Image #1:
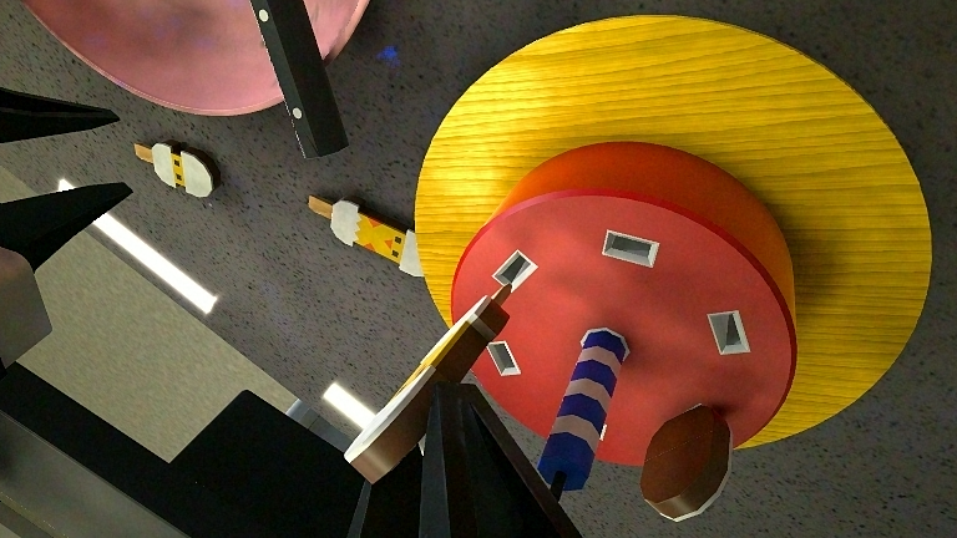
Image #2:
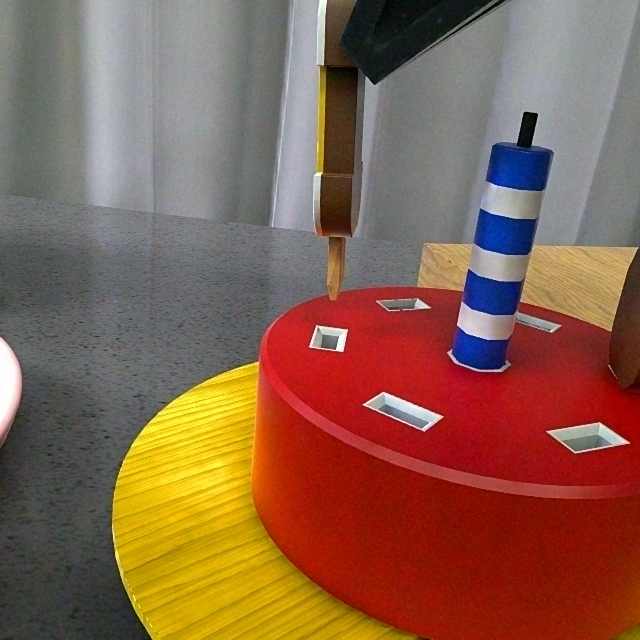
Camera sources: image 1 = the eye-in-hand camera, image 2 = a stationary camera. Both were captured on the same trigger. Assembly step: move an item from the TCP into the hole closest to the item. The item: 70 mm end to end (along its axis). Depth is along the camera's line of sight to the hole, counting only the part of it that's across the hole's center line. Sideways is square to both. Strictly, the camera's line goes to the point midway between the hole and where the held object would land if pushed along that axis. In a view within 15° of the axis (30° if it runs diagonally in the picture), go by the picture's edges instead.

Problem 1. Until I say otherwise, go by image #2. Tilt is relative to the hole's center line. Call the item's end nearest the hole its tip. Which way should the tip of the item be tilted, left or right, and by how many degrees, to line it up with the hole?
Left, 4 degrees
